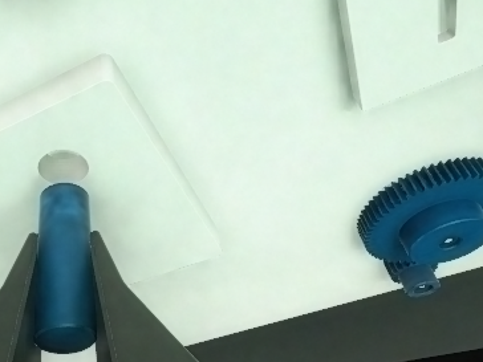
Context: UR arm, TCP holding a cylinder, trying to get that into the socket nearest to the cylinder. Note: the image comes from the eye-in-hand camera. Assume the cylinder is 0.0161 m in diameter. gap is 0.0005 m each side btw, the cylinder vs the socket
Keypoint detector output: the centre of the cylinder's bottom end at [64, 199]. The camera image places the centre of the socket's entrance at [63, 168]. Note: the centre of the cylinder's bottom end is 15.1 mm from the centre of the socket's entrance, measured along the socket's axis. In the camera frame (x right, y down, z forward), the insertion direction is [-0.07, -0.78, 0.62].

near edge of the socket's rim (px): [63, 150]
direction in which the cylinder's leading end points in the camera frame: [-0.08, -0.76, 0.64]
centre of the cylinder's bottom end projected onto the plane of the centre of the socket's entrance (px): [65, 165]
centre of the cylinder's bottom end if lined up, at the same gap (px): [62, 202]
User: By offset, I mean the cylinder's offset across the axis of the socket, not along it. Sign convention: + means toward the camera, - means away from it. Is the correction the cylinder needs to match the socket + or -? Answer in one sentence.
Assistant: The correction is -.
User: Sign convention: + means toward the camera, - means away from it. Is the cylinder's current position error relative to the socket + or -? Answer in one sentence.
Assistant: The error is +.
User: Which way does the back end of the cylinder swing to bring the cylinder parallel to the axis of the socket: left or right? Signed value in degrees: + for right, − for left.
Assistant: -1
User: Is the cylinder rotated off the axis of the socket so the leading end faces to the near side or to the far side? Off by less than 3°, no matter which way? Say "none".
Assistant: none
